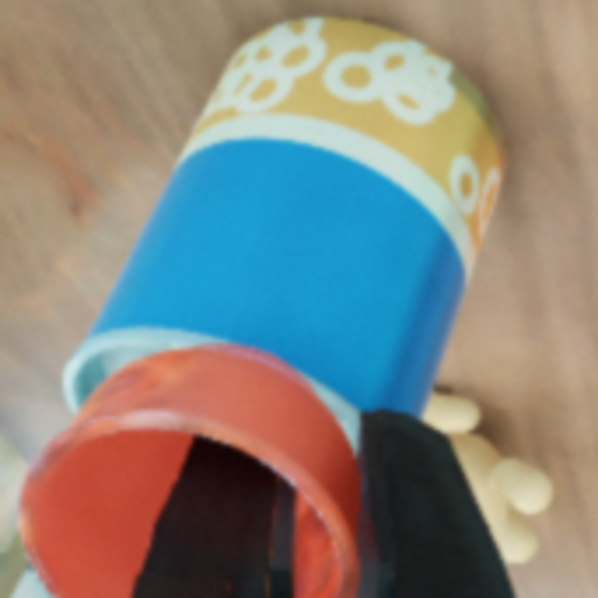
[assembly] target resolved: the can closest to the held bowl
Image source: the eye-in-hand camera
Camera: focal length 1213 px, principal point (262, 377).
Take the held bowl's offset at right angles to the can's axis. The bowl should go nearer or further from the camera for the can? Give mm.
Further, 29.4 mm.
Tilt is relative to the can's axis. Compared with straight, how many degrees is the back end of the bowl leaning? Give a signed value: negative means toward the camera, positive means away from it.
-23°
